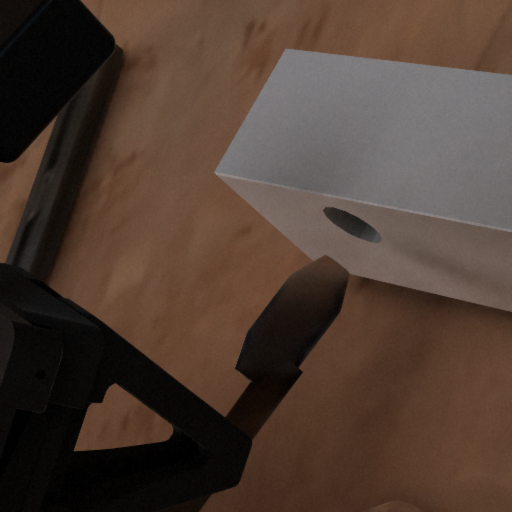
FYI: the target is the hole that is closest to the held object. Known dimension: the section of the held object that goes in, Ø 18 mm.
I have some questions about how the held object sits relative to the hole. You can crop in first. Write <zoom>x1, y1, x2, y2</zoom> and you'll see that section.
<zoom>212, 170, 512, 470</zoom>
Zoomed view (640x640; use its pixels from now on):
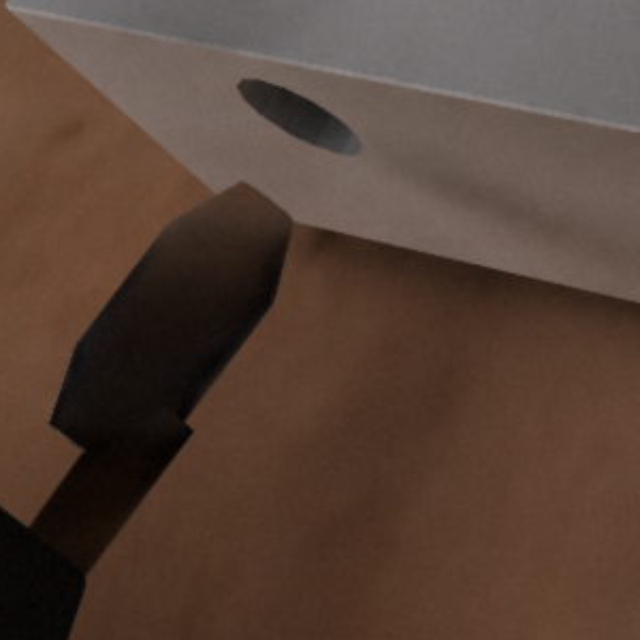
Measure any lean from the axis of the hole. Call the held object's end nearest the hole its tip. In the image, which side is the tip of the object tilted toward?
Right
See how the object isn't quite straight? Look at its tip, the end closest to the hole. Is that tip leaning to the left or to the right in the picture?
Right
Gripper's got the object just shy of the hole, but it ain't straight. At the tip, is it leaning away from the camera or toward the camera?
Toward
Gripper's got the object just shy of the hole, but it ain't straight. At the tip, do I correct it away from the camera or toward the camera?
Away
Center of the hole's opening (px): [299, 117]
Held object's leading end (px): [267, 200]
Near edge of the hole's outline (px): [309, 99]
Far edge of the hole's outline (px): [290, 134]
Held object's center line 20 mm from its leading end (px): [177, 321]
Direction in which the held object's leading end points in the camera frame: [0.59, -0.80, 0.09]
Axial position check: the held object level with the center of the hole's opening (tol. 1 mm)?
No
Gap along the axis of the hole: 12.1 mm
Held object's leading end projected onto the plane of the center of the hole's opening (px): [309, 123]
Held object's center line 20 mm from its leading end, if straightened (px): [195, 329]
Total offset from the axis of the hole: 1.6 mm
